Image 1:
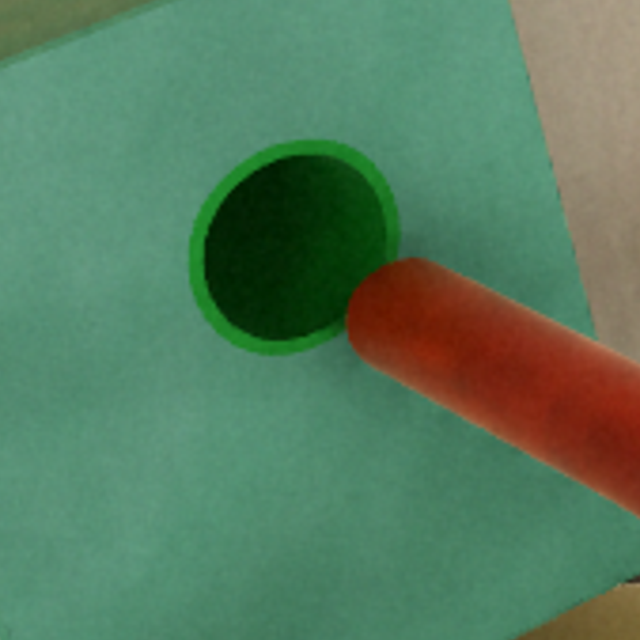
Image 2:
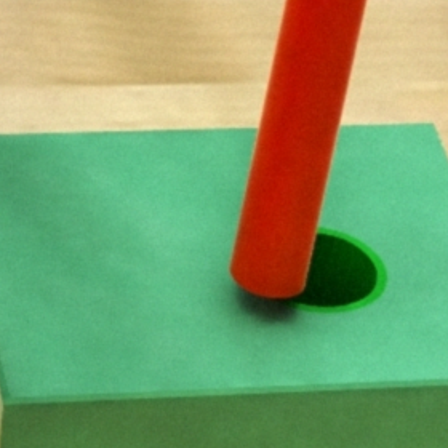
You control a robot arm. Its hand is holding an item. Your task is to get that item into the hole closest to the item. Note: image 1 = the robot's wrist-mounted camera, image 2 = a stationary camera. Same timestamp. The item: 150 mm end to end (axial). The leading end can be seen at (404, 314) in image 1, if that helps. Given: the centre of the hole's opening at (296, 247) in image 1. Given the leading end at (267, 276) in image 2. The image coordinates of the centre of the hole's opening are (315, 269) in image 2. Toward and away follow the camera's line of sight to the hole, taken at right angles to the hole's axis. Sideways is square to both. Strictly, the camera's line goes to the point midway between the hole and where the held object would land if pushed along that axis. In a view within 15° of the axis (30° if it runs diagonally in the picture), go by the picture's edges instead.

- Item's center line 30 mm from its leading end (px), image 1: (560, 397)
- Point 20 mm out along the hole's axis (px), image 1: (409, 314)
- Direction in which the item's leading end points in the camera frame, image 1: [-0.48, -0.21, 0.85]
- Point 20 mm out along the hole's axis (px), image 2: (334, 129)
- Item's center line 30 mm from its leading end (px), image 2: (314, 54)
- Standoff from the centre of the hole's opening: 3.4 mm
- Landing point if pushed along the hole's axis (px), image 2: (264, 299)
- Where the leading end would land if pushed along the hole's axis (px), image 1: (385, 303)
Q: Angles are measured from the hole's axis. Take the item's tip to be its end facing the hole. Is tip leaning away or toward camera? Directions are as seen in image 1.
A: away
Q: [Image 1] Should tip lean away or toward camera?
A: toward
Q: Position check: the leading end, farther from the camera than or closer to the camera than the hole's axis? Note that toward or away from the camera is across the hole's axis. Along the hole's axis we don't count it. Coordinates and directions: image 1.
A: Farther
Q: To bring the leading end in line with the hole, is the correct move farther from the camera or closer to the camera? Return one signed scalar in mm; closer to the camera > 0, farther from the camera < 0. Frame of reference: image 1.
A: +9.6
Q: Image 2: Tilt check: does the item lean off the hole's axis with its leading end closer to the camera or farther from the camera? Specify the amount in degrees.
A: Closer, 4.5°
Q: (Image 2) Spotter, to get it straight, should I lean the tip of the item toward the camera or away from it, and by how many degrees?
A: Away from the camera, 4.5°
